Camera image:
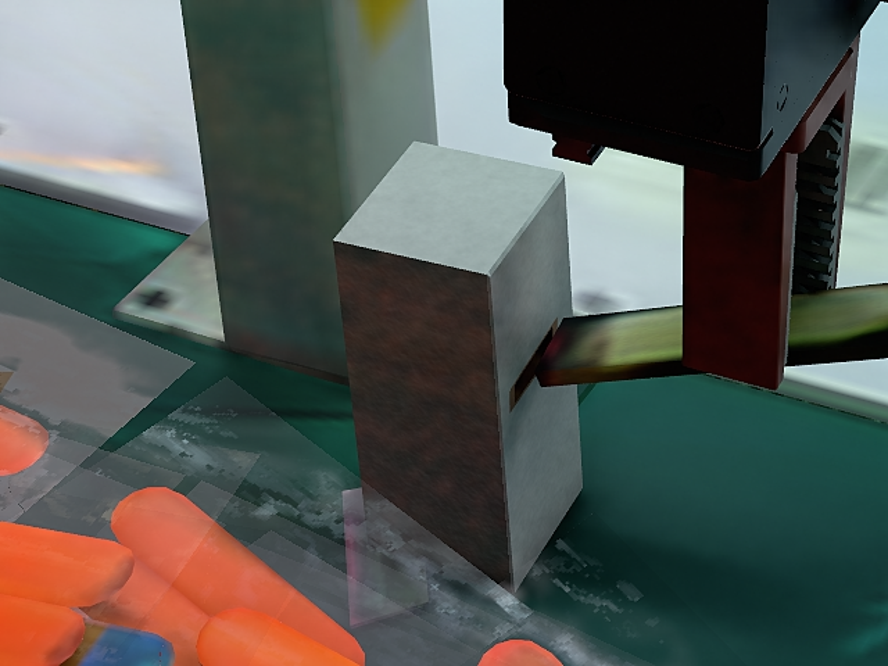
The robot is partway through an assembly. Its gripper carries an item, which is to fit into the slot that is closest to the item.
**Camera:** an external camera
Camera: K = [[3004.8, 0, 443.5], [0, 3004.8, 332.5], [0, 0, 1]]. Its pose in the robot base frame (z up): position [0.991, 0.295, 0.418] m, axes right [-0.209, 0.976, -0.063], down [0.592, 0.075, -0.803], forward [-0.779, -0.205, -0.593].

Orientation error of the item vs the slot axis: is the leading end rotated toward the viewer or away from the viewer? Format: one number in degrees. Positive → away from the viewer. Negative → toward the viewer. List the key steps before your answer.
If it were straight, the item would be seen about 70° from end-on
It's seen about 57° from end-on
Its rear end leans 70 - 57 = 13° toward the viewer, so its leading end points away from the viewer
=> 13
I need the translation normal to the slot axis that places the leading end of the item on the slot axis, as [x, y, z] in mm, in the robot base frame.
[0.2, 0.0, -3.9]
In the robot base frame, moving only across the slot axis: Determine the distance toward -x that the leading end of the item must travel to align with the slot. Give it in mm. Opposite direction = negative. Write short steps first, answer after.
Move toward the bottom of the picture ≈ 3.1 mm, along [0.62, -0.15, -0.77]
Move away from the viewer ≈ 2.3 mm, along [-0.75, 0.18, -0.64]
x: 3.1 × 0.62 + 2.3 × -0.75 = 0.2 mm
=> -0.2
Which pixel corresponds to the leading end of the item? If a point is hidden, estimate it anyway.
[549, 352]
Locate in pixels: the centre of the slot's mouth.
[533, 364]
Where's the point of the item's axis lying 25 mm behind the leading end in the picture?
[656, 341]
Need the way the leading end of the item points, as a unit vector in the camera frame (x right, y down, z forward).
[-0.82, 0.09, 0.57]
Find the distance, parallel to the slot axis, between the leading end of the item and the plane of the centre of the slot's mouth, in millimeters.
3.7 mm
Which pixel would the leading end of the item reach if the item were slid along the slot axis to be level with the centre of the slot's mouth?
[533, 348]
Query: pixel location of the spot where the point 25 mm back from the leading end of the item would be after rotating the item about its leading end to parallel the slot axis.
[664, 379]
